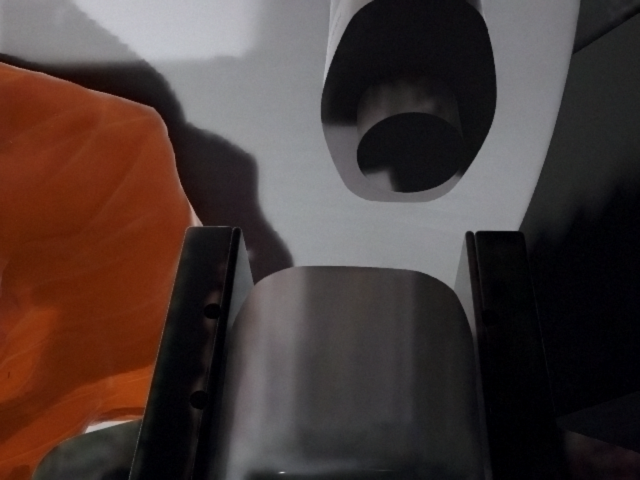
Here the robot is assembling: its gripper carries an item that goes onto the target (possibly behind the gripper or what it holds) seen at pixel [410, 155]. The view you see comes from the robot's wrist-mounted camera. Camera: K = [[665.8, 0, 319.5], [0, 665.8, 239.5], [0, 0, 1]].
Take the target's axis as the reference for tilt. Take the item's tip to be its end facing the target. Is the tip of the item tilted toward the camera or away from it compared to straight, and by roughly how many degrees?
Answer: Toward the camera, 4°
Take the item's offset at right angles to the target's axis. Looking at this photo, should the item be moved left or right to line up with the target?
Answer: It should be moved right.
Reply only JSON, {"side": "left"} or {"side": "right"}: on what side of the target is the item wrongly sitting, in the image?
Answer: {"side": "left"}
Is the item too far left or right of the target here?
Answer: left
